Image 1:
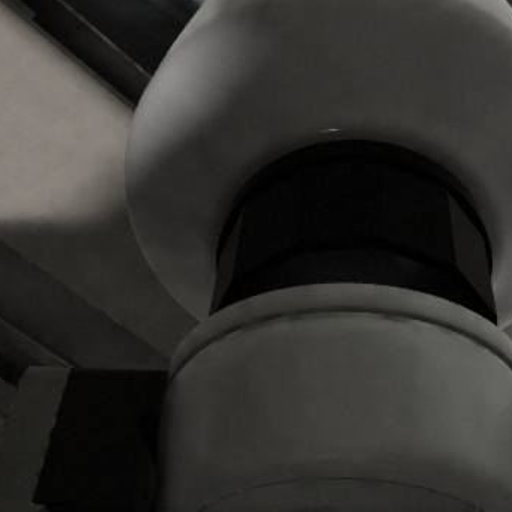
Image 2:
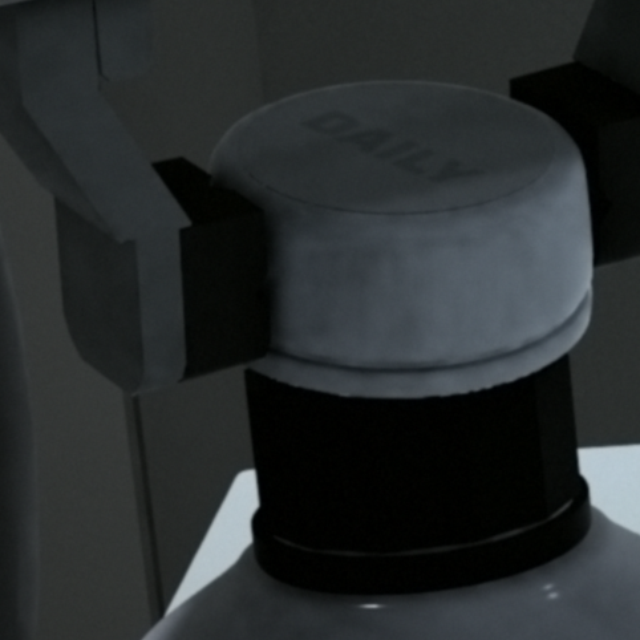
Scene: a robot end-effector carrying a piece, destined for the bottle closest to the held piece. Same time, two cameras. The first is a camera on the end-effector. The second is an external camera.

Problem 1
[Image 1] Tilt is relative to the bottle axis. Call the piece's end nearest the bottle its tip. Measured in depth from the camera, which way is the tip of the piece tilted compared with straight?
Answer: Toward the camera
